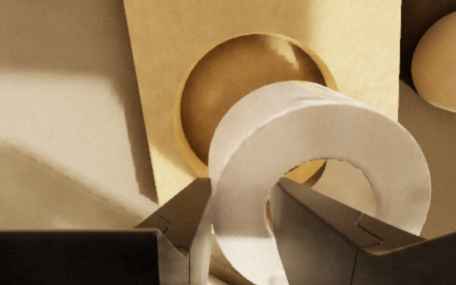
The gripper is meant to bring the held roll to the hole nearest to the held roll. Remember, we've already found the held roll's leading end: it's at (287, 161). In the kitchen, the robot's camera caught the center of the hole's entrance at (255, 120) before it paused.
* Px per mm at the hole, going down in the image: 2.6
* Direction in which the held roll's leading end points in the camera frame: [0.02, -0.36, 0.93]
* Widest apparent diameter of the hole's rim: 170 px
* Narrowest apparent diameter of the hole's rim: 163 px
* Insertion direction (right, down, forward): [0.11, -0.31, 0.94]
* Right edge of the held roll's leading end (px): (367, 161)
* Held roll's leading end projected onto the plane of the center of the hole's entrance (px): (285, 156)
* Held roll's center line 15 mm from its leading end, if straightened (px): (292, 173)
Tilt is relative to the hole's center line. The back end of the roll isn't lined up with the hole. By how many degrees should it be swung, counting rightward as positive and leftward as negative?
-5.3°
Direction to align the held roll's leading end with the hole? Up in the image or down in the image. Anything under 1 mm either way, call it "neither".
Up
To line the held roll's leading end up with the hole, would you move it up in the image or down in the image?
Up
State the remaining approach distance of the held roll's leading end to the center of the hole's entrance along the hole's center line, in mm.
Hard to tell when looking along the axis: probably 0 to 16 mm. A side view would settle it.
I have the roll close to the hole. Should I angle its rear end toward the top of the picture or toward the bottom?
Top
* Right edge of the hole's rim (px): (340, 122)
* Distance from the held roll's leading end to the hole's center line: 18.8 mm
